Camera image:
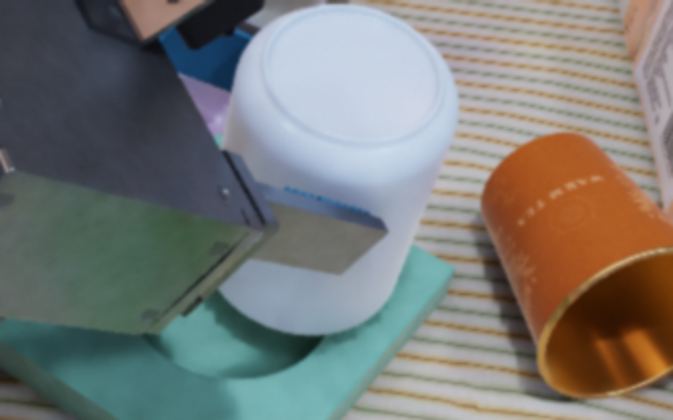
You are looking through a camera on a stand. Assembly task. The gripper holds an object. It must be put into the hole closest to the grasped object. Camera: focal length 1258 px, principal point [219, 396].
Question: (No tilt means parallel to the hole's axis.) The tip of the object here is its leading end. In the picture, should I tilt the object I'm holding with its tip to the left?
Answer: No
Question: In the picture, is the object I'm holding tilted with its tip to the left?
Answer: Yes
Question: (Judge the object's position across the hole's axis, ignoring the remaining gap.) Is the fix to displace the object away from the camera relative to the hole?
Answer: No
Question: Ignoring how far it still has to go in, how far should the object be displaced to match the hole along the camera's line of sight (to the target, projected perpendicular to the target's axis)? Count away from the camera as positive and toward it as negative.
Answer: -19.3 mm
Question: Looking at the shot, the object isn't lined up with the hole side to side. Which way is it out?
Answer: Right
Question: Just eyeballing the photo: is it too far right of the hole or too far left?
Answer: It's too far right.
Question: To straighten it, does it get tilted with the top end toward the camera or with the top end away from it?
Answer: Top away
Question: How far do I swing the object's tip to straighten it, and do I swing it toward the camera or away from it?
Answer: 7°, toward the camera
